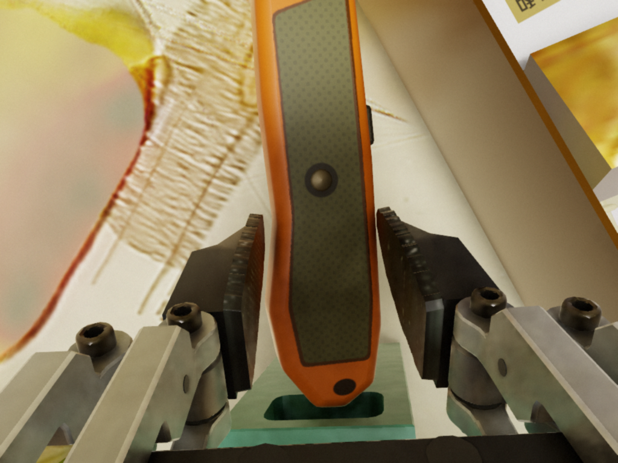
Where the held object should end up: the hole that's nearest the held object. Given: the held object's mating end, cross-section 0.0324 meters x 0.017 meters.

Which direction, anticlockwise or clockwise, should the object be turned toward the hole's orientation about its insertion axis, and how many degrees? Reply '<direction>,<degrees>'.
clockwise,21

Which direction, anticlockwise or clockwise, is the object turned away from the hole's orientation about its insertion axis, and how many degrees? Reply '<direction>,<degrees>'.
anticlockwise,21

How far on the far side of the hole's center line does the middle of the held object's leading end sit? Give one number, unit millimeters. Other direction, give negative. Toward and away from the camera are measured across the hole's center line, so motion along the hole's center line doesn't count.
-1.6

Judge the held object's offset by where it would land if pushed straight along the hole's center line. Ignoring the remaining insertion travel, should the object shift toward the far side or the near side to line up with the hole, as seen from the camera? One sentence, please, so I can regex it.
It should shift toward the far side.

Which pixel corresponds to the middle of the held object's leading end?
[331, 399]

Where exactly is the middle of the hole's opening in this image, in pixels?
[324, 405]

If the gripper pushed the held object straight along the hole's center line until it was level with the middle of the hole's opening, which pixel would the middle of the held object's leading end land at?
[332, 406]

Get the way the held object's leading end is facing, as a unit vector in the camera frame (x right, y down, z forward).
[0.08, 0.99, 0.15]

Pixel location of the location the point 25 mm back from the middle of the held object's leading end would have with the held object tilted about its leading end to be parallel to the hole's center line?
[324, 320]

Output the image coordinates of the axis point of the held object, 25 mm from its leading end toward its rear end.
[325, 324]

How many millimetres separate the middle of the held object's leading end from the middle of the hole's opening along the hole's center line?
2.4 mm

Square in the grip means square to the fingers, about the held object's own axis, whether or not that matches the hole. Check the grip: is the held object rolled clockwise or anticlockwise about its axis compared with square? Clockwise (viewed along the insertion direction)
anticlockwise

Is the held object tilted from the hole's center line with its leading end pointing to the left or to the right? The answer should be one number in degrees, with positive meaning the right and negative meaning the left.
0

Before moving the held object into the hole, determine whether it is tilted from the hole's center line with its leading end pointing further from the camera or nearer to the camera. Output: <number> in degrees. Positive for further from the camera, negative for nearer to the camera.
9

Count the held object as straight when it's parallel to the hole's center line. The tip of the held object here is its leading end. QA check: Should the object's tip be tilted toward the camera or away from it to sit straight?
The tip should be tilted 9° toward the camera.
